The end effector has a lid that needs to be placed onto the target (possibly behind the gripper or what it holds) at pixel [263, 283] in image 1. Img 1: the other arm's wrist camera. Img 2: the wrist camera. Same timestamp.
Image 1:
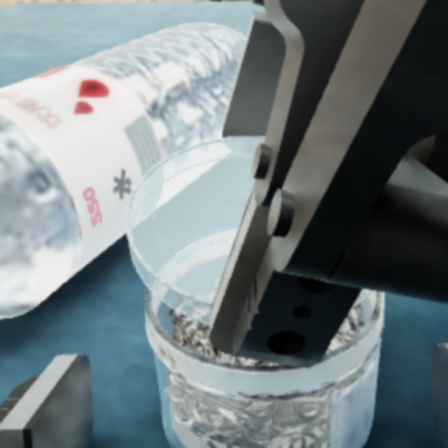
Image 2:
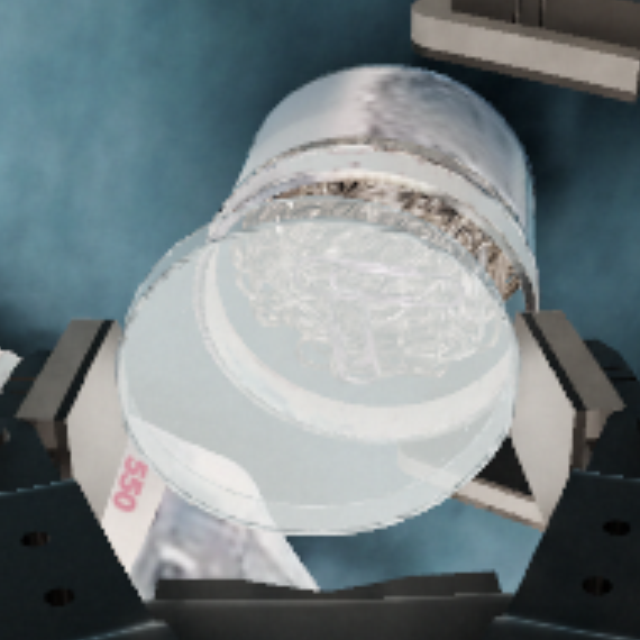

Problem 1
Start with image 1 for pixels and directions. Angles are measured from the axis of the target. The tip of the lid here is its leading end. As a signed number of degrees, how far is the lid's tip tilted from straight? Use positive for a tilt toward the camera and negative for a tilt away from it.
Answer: -11°

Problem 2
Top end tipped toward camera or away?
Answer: toward

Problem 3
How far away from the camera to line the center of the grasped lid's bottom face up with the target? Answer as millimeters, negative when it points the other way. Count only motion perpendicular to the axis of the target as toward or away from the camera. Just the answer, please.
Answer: -5.5

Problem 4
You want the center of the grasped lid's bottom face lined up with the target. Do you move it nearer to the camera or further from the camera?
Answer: nearer

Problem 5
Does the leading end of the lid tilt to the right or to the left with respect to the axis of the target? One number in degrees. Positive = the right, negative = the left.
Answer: -4

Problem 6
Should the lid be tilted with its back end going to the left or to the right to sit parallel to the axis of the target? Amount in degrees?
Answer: left, 4°
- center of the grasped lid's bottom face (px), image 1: (259, 230)
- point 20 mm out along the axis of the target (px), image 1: (261, 212)
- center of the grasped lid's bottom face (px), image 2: (317, 369)
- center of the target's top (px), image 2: (362, 322)
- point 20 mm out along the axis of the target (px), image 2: (345, 405)
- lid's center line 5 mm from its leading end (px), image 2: (318, 389)
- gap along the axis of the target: 11.8 mm
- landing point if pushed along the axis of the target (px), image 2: (329, 322)
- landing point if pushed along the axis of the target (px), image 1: (260, 270)

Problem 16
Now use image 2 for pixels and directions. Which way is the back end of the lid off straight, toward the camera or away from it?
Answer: Toward the camera, by 6°.

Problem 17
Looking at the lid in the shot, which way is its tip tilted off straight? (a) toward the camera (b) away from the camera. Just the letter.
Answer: b
